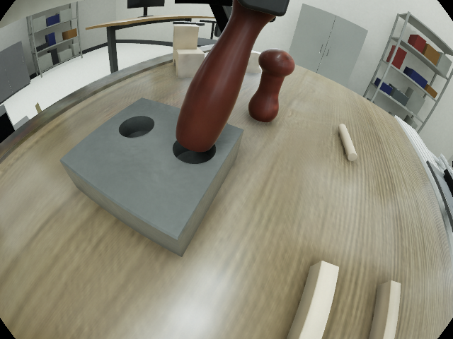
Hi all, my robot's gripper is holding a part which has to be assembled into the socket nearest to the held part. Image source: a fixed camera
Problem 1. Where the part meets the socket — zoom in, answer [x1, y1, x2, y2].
[70, 0, 350, 280]
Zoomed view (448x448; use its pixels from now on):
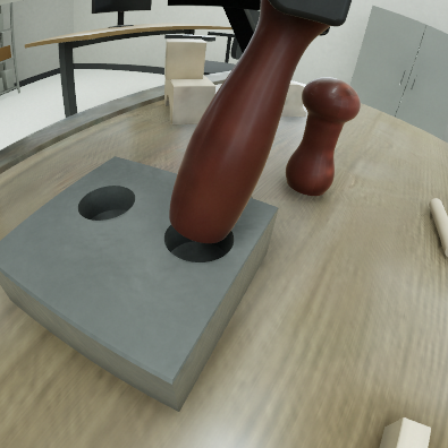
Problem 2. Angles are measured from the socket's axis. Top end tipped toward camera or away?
away
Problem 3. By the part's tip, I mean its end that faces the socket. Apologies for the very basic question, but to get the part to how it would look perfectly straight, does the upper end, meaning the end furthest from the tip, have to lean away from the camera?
No
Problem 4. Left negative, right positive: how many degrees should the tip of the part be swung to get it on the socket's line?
16°
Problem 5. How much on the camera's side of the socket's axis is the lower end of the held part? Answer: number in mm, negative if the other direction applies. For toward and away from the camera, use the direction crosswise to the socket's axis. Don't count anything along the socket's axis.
-0.5
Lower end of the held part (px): (198, 224)
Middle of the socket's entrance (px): (199, 237)
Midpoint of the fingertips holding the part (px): (302, 23)
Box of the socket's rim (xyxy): [164, 215, 233, 262]
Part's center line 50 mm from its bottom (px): (279, 42)
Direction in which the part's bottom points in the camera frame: [-0.40, 0.69, 0.61]
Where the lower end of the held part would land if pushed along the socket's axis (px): (197, 235)
